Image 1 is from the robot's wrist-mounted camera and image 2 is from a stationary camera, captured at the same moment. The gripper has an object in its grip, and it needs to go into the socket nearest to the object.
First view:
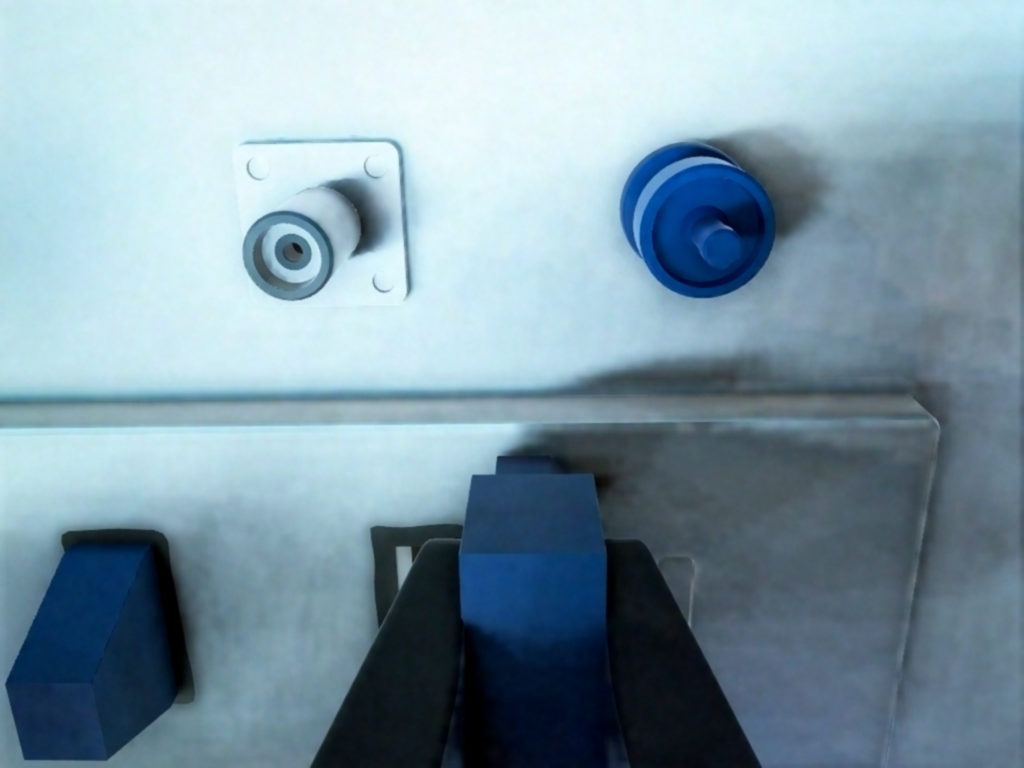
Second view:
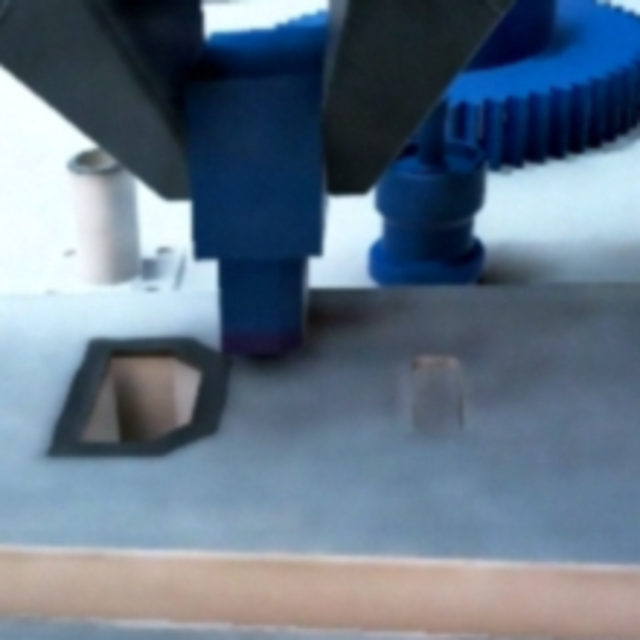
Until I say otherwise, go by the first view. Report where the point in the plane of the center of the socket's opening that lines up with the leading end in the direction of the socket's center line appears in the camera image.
(533, 519)

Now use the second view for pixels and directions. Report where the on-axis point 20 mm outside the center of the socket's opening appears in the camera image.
(130, 196)

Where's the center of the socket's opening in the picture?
(145, 393)

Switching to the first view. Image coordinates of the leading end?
(533, 525)

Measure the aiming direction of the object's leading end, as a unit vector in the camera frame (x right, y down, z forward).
[0.02, -0.29, 0.96]

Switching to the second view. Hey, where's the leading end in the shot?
(267, 321)

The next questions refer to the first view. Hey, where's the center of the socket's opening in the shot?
(442, 615)

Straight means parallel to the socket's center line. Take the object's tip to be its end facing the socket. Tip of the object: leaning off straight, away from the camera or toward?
Away

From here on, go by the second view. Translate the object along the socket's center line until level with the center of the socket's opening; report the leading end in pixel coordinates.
(267, 333)

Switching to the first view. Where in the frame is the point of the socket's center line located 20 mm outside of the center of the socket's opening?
(424, 738)

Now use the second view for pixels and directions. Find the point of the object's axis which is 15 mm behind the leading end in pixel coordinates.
(264, 176)

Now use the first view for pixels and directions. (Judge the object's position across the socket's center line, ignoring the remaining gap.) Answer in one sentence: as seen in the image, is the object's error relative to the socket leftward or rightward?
Its error is rightward.

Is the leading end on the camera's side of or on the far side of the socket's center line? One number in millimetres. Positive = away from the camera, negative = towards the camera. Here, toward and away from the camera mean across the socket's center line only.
-13.6

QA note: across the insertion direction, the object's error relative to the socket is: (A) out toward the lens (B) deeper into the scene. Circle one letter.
A

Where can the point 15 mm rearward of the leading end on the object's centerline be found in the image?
(533, 595)

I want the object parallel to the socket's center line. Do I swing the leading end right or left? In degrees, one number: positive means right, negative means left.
-1

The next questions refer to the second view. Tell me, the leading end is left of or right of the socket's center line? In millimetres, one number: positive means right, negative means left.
12.3

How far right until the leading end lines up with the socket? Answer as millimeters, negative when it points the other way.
-12.3
